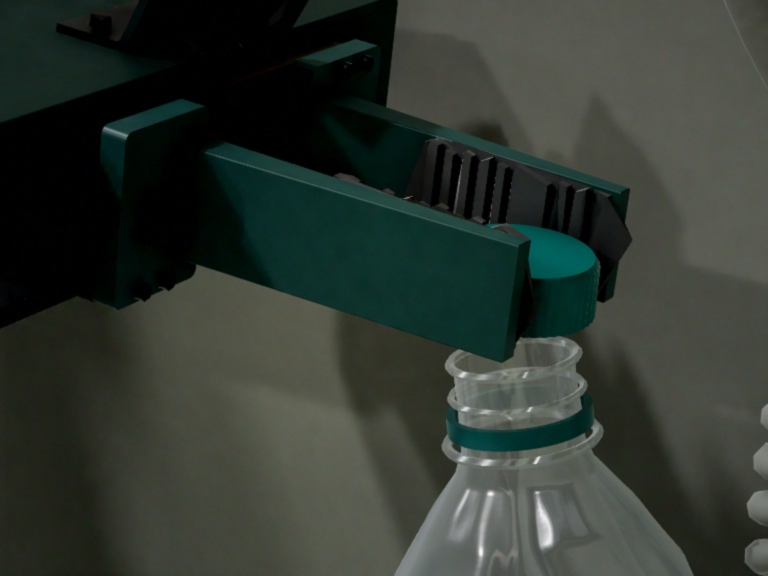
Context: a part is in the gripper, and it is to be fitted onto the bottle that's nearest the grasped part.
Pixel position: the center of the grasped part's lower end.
[515, 306]
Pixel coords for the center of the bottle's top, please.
[512, 354]
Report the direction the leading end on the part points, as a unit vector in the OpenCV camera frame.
[-0.09, 0.92, 0.38]
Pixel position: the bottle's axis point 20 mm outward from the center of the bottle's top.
[502, 258]
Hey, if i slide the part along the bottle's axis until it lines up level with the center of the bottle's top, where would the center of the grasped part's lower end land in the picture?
[520, 354]
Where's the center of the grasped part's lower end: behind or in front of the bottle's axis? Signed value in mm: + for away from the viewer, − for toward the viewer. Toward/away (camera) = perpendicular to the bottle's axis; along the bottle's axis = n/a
-0.9
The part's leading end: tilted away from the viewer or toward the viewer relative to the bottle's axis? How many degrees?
Away, 7°
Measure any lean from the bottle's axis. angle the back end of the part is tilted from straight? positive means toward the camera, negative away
+7°
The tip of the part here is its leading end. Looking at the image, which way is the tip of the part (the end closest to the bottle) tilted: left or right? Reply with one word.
left
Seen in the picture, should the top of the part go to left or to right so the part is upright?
left
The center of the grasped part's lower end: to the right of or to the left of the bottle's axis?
Right
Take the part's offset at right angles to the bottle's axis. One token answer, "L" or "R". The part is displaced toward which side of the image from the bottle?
R
